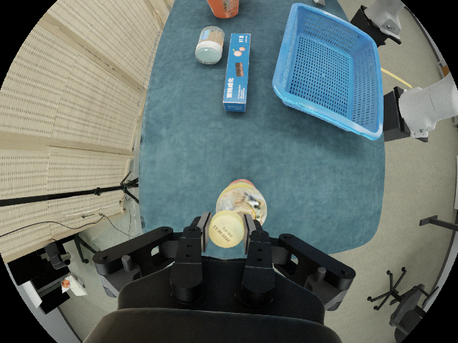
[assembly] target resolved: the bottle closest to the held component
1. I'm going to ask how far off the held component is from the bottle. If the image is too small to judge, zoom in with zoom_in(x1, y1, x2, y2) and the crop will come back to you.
zoom_in(180, 190, 280, 290)
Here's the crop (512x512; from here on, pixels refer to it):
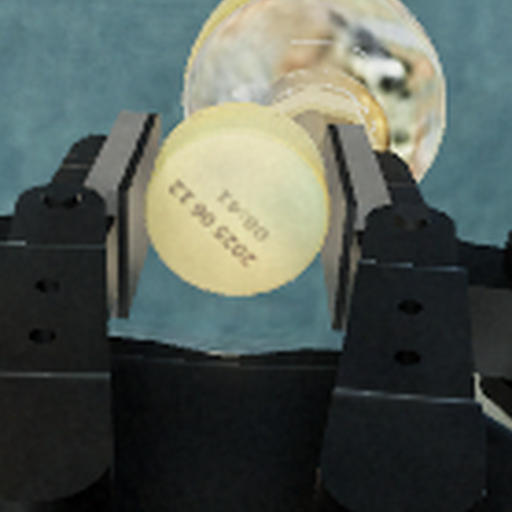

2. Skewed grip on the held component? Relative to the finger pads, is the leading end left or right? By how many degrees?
0°
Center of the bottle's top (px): [314, 162]
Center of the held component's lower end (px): [239, 184]
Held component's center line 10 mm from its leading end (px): [237, 202]
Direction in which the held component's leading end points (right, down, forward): [0.01, 0.00, 1.00]
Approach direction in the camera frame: [0.08, 0.00, 1.00]
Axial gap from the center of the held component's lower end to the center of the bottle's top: 16 mm
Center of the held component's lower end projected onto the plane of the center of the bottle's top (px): [246, 158]
